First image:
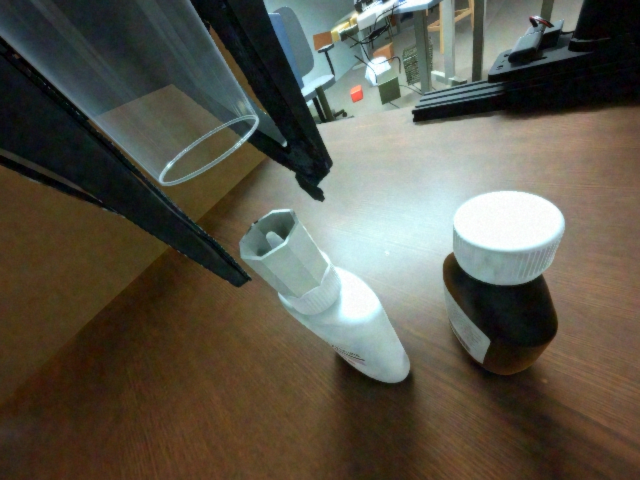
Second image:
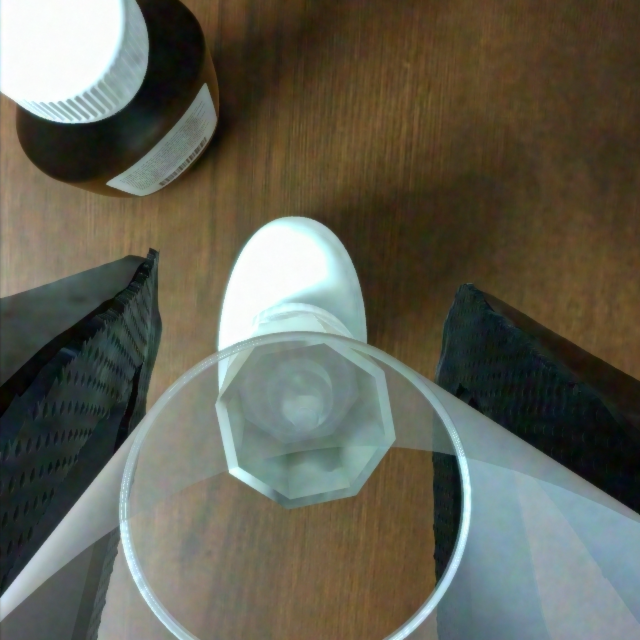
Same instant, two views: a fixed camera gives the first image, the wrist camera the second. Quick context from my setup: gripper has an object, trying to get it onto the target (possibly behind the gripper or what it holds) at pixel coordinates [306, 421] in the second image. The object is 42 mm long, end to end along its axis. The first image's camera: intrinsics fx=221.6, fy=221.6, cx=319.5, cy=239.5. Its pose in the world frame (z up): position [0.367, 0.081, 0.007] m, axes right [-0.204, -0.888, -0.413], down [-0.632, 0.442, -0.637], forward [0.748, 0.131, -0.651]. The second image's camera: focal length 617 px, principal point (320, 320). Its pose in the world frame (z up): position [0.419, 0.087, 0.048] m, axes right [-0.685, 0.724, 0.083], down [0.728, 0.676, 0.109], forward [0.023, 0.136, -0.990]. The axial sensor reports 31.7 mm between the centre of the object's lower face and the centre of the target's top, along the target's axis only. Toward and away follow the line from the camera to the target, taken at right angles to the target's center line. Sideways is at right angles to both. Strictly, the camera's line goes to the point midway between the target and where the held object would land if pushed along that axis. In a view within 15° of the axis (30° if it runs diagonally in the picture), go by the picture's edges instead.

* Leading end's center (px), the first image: (209, 148)
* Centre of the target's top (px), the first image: (267, 232)
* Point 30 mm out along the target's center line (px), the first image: (205, 160)
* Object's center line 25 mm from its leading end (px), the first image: (116, 31)
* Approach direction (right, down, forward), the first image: [0.41, 0.64, 0.65]
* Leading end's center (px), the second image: (299, 506)
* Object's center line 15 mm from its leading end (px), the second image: (314, 591)
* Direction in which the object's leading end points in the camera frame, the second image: [-0.09, -0.06, 0.99]
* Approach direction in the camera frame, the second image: [-0.08, -0.11, 0.99]
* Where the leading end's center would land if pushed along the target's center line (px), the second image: (288, 413)
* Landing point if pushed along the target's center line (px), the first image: (274, 227)
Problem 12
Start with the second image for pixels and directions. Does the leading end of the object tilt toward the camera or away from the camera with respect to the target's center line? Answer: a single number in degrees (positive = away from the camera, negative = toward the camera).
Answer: 3
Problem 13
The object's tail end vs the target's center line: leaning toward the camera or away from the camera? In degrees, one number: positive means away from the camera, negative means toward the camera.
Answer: -3
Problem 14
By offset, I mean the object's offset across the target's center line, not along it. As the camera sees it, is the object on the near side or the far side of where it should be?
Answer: the near side
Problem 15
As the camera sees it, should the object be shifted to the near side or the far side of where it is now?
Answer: the far side
